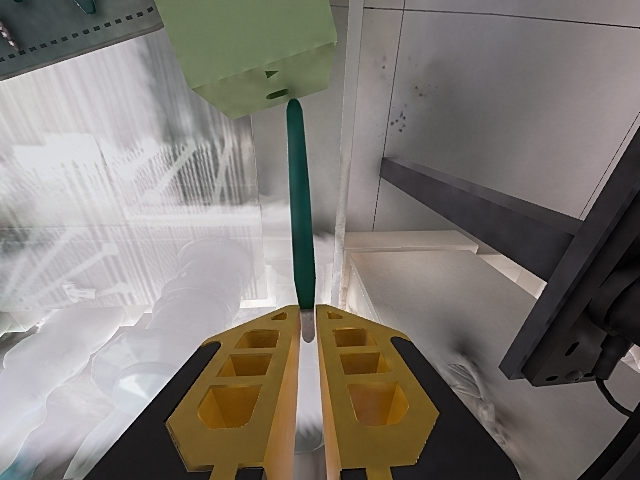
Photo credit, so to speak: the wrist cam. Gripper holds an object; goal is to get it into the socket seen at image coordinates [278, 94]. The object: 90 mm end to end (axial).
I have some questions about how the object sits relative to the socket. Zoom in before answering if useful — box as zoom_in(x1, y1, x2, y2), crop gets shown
zoom_in(250, 50, 380, 180)
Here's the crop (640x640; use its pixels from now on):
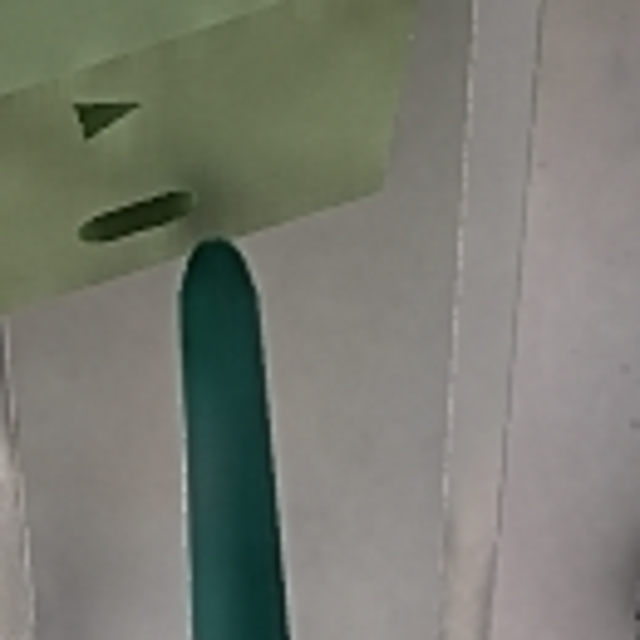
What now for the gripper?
Tilt the object's rear end 14° right, pivoting on its leading end. Shift the object 4 mm left and 3 mm toward the camera. Then push it straight in.
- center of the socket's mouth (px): (138, 217)
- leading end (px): (215, 244)
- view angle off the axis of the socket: 71°
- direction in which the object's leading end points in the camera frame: [-0.05, -0.97, -0.24]
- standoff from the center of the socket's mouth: 2 mm
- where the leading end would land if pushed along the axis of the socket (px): (207, 216)
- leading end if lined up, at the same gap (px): (147, 246)
